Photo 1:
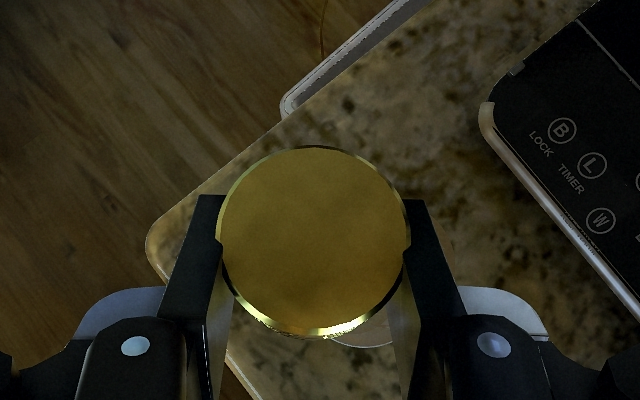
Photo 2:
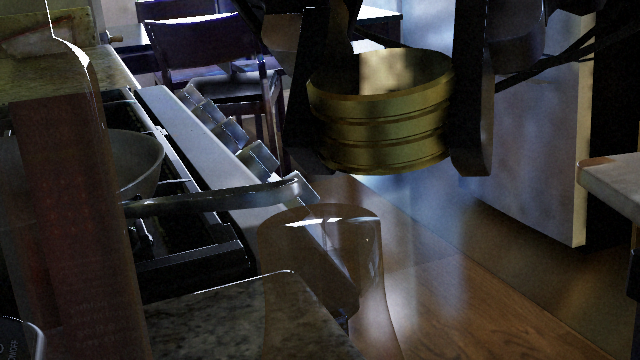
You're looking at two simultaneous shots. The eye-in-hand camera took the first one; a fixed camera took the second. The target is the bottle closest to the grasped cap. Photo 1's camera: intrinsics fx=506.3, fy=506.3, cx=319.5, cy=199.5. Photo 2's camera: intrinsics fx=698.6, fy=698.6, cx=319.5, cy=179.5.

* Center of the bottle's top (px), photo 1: [391, 263]
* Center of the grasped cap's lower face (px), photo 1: [312, 255]
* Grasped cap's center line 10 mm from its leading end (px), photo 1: [312, 244]
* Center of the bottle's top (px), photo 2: [318, 226]
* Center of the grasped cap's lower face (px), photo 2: [389, 143]
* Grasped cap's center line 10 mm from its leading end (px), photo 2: [384, 104]
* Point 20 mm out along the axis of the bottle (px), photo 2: [311, 153]
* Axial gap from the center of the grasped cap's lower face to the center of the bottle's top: 23 mm
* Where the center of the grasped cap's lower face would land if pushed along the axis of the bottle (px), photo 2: [393, 231]
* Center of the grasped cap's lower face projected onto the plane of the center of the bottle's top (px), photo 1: [312, 262]
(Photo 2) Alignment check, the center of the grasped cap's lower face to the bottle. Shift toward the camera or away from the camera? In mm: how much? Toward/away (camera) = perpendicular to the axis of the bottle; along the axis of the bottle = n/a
6 mm away
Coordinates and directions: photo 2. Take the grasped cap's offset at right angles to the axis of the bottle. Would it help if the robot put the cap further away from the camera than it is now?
Yes
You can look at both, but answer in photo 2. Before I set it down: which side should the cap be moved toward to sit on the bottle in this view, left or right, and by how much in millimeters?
Left, 19 millimeters
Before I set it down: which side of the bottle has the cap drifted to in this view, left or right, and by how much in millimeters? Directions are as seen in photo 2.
Right, 19 millimeters
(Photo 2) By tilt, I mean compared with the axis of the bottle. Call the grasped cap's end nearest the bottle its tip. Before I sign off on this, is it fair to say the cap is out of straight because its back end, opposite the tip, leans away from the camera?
No
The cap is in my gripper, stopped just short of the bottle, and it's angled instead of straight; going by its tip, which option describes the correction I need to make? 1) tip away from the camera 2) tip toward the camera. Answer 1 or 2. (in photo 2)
2
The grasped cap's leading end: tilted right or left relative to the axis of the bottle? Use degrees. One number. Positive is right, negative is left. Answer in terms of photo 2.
3.4
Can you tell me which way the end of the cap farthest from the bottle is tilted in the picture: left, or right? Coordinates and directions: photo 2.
Left
